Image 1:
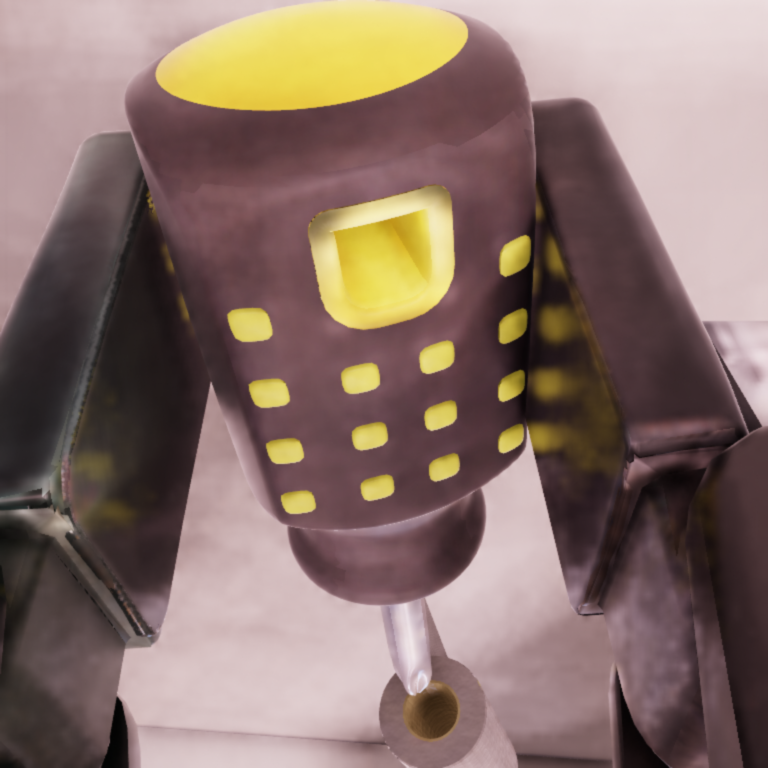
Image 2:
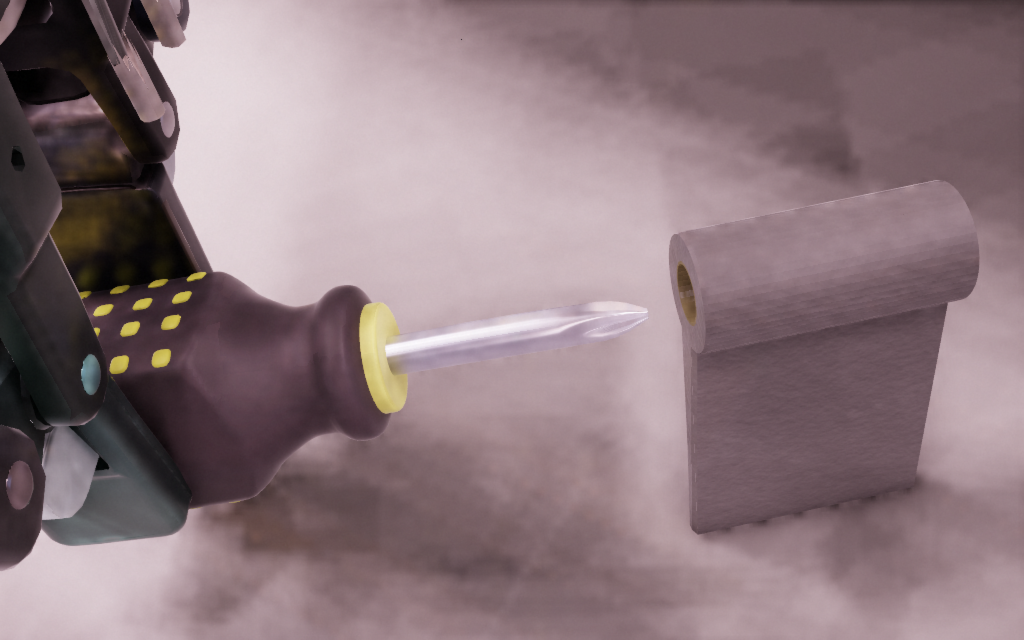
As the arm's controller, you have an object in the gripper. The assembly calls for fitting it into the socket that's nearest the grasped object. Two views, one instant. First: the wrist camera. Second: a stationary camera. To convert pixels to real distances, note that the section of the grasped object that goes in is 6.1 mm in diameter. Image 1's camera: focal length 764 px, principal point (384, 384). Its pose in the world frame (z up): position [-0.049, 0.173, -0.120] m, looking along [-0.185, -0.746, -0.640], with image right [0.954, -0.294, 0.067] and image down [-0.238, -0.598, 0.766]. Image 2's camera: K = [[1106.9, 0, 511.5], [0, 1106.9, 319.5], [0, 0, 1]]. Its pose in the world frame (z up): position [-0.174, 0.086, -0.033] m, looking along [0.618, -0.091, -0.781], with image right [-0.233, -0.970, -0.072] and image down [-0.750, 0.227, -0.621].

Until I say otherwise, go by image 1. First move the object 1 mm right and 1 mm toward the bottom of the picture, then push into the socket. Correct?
Not yet. Tilt the object's tail end 9.0 degrees left and 9.3 degrees toward the bottom of the picture, pivoting on its leading end. Then make that move, and guide it straight in.
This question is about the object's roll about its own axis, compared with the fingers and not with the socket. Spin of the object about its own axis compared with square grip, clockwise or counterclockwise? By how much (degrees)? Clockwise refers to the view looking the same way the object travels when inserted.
24.2 degrees counterclockwise
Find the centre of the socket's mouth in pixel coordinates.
(431, 710)
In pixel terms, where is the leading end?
(415, 690)
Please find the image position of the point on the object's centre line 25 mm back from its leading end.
(402, 604)
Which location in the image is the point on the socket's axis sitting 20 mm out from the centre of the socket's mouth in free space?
(401, 670)
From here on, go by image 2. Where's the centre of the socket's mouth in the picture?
(686, 293)
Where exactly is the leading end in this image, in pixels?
(647, 313)
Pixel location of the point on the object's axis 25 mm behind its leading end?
(481, 340)
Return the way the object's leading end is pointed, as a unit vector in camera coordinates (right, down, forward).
[0.97, -0.16, -0.15]
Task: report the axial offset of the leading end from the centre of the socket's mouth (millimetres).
6
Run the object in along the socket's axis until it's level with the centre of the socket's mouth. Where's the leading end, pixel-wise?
(688, 305)
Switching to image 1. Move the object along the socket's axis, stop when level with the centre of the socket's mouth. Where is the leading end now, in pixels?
(424, 701)
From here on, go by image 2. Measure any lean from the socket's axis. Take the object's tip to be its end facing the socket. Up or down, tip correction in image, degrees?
Up 2.3°
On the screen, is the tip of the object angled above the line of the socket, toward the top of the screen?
No
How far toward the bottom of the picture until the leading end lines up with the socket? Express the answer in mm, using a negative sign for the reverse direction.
-2
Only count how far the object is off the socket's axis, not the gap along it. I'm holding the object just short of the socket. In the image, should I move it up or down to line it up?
up
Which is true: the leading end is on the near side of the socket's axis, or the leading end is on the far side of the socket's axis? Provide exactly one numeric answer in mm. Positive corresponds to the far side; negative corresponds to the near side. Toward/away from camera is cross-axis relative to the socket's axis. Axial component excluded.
+1
